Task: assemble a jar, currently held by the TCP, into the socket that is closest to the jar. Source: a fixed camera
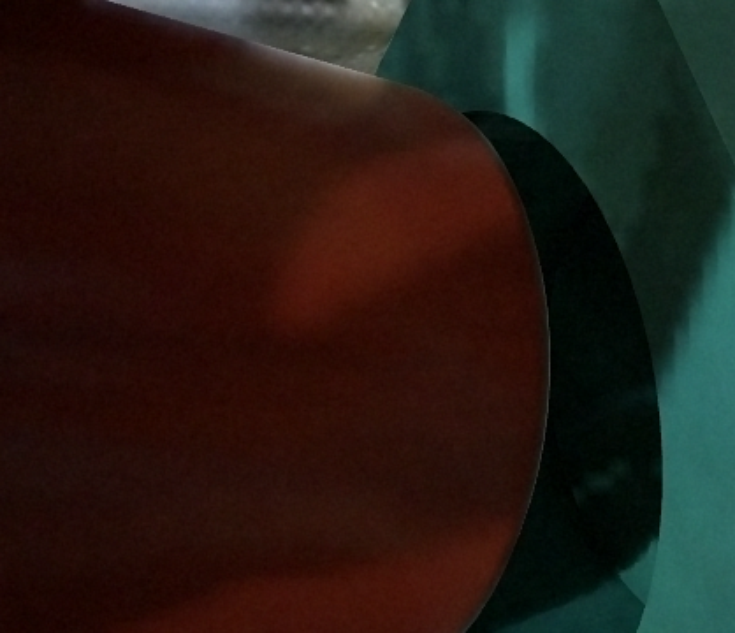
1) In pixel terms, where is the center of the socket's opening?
[472, 413]
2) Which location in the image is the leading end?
[378, 380]
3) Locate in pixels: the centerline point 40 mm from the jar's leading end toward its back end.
[29, 361]
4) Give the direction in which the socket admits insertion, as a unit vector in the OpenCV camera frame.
[0.83, -0.06, 0.56]
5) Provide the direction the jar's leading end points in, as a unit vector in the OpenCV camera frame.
[0.74, 0.09, 0.66]
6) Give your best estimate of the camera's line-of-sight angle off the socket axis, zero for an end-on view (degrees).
62°
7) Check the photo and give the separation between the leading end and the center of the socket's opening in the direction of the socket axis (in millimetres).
8.0 mm
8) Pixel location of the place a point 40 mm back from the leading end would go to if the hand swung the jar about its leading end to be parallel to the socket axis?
[18, 418]
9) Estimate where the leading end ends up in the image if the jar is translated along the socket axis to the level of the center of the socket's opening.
[435, 374]
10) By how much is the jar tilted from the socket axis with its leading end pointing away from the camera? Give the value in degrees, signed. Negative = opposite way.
9
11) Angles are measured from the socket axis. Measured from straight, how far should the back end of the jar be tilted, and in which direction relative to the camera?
9°, away from the camera
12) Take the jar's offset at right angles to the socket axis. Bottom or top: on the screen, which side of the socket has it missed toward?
top
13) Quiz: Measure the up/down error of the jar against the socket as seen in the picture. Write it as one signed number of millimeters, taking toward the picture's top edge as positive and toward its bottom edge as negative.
+5.4 mm
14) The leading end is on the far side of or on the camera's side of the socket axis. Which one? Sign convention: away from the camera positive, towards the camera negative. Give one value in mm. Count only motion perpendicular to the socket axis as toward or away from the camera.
8.7
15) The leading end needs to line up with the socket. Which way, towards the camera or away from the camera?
Towards
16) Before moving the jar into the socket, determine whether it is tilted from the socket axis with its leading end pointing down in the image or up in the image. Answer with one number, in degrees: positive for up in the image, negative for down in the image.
-8
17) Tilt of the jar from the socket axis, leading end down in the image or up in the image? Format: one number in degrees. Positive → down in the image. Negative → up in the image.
8
